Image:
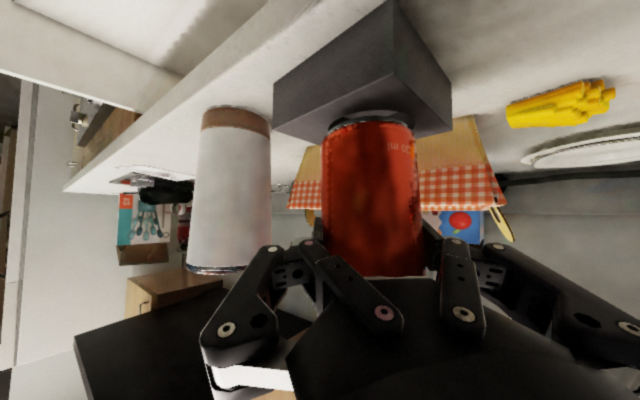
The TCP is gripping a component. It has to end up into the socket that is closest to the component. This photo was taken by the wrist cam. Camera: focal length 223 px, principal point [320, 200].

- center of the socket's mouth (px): [370, 129]
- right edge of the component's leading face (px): [404, 129]
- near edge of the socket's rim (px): [370, 110]
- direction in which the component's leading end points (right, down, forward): [-0.02, -0.99, 0.15]
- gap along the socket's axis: 10 mm
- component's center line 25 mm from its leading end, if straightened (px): [365, 167]
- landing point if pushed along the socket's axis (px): [365, 120]
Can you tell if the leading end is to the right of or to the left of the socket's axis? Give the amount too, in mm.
4 mm left
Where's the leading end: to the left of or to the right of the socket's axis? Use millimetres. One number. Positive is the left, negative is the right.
4
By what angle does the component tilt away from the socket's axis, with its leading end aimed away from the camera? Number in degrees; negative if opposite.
4
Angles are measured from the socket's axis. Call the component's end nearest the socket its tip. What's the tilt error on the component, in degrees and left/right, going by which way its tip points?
3° left
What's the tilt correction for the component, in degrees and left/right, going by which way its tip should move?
3° right
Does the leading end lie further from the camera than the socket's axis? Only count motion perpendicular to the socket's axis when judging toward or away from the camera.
no
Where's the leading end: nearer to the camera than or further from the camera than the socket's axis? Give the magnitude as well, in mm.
18 mm nearer
